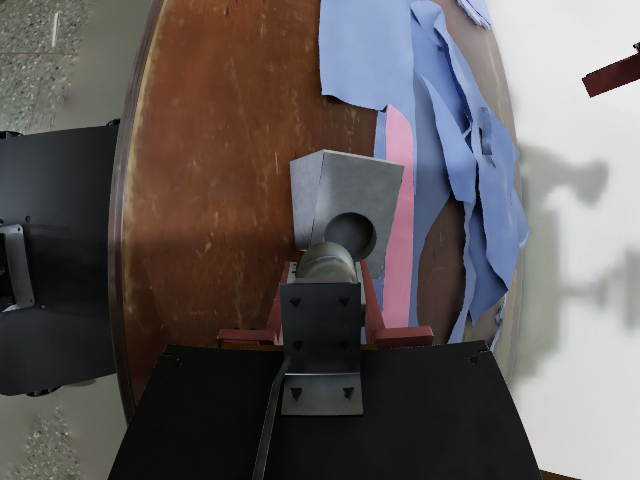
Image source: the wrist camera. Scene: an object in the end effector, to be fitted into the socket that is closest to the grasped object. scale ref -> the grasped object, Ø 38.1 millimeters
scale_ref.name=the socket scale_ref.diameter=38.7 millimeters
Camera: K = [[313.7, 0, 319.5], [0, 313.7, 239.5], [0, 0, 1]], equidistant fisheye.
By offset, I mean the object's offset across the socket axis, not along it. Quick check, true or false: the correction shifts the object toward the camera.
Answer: True

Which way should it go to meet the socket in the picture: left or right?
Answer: Right

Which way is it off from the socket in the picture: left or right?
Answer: Left

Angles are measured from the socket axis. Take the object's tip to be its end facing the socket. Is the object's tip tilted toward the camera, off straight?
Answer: No.

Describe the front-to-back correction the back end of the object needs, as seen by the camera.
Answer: Leaning away from the camera
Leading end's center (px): (326, 267)
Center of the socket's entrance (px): (349, 238)
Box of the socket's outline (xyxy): [322, 212, 376, 263]
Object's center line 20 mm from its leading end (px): (326, 276)
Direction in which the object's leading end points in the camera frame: [0.03, -0.22, 0.98]
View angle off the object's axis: 17.6°
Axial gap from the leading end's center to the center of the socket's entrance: 7.5 mm
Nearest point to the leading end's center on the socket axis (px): (350, 242)
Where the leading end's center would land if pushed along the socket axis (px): (326, 263)
